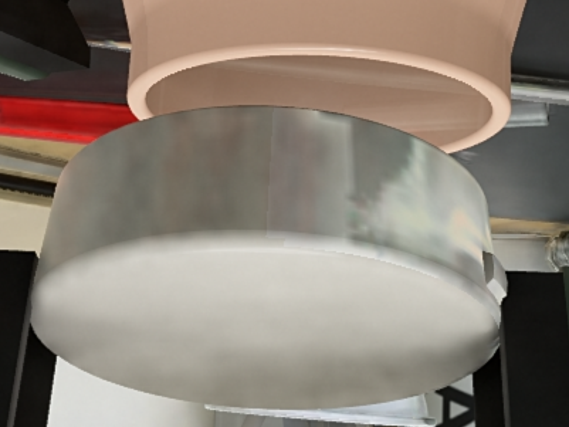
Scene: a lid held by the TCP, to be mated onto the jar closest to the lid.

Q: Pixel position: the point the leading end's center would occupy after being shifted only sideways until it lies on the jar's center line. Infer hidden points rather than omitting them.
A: (314,208)

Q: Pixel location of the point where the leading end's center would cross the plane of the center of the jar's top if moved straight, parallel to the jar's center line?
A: (276,128)

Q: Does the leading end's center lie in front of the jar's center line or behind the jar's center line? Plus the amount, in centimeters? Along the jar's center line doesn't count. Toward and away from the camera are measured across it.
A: 0.6 cm behind

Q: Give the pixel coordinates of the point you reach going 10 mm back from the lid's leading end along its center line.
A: (268,286)

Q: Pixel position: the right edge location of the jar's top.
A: (509,125)

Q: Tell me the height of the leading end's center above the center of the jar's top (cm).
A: 1.2

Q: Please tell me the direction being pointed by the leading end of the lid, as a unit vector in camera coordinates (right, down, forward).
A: [0.03, -0.86, 0.51]

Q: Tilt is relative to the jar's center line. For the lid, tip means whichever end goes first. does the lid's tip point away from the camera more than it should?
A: yes

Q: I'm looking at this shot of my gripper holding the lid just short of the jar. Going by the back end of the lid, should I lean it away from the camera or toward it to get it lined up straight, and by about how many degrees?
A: Away from the camera, 14°

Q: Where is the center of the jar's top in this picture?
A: (318,117)

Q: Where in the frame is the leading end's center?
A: (272,216)
